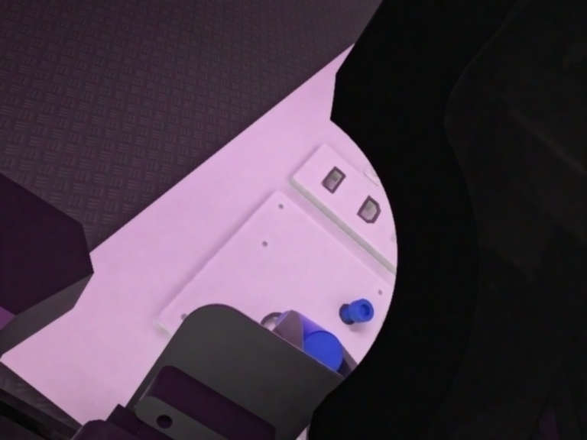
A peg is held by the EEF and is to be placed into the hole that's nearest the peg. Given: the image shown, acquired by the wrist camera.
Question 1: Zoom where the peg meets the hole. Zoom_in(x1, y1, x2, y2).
zoom_in(220, 240, 370, 390)
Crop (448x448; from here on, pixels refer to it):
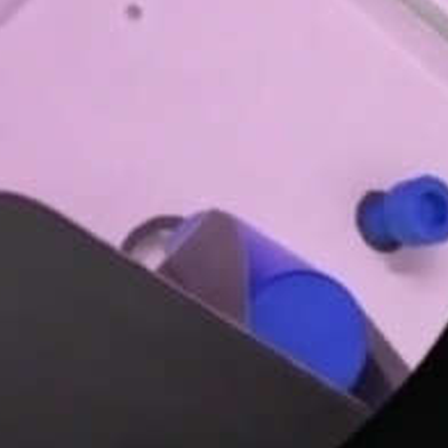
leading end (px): (211, 259)
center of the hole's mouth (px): (169, 277)
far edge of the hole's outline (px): (210, 267)
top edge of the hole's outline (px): (160, 230)
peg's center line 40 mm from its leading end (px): (276, 321)
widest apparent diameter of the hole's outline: 97 px
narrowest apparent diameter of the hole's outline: 86 px
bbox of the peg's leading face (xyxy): [163, 209, 258, 310]
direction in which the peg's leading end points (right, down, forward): [-0.21, 0.15, 0.97]
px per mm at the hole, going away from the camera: 5.0
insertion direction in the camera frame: [-0.39, 0.39, 0.83]
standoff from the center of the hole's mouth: 23 mm
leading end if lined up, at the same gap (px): (218, 265)
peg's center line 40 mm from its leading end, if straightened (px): (331, 229)
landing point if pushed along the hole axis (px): (163, 271)

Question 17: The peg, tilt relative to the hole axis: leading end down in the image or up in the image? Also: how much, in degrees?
up, 13°

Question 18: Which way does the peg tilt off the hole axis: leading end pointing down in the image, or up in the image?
up

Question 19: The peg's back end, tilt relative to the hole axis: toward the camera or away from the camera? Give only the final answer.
toward

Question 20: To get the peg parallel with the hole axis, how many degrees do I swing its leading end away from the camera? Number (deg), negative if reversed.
-14

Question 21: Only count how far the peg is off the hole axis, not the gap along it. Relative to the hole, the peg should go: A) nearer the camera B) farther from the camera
B
